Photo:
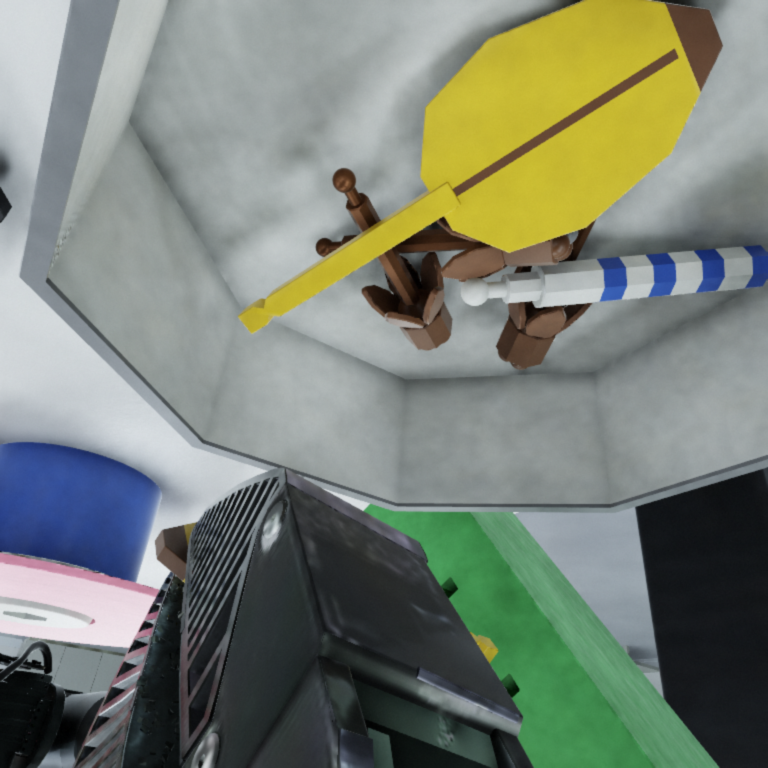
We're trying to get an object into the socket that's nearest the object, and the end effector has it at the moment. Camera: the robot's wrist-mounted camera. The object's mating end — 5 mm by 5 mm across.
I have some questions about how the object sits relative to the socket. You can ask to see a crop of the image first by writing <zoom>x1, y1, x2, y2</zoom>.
<zoom>430, 610, 570, 750</zoom>
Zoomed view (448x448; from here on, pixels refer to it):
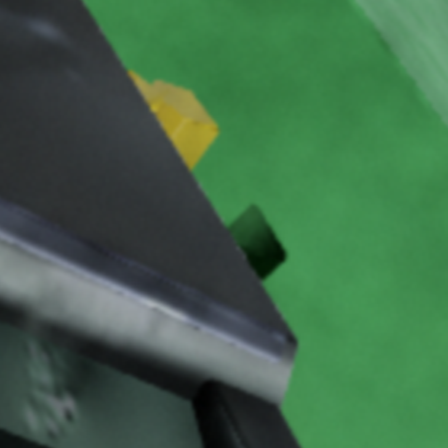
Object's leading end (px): (190, 132)
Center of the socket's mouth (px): (250, 248)
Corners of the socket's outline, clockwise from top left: (212, 241), (254, 201), (289, 256), (245, 297)
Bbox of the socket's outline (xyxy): [212, 201, 289, 297]
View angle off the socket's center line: 31.0 degrees
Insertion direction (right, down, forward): [0.65, 0.45, 0.61]
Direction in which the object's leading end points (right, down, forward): [0.73, 0.44, 0.52]
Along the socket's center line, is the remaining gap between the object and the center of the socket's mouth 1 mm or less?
No
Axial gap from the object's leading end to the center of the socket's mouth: 0.0154 m
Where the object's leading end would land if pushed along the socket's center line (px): (280, 161)
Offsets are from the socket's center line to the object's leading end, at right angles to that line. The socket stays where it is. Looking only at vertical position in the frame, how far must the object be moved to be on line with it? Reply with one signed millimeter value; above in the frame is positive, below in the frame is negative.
-7.9 mm
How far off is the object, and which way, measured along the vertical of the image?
7.9 mm toward the top
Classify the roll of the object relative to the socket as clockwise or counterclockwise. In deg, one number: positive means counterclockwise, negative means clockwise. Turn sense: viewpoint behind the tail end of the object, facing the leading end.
+8.2
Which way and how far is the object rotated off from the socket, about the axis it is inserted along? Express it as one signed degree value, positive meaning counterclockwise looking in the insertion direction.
+8.2°
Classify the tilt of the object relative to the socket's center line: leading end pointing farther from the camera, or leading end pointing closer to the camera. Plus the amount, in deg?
Closer, 7.0 degrees
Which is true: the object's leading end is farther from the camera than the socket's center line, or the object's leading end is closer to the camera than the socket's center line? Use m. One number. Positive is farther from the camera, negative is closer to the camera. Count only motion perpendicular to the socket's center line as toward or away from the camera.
-0.0016
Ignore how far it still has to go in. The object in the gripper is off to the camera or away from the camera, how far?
To the camera, 1.6 mm.
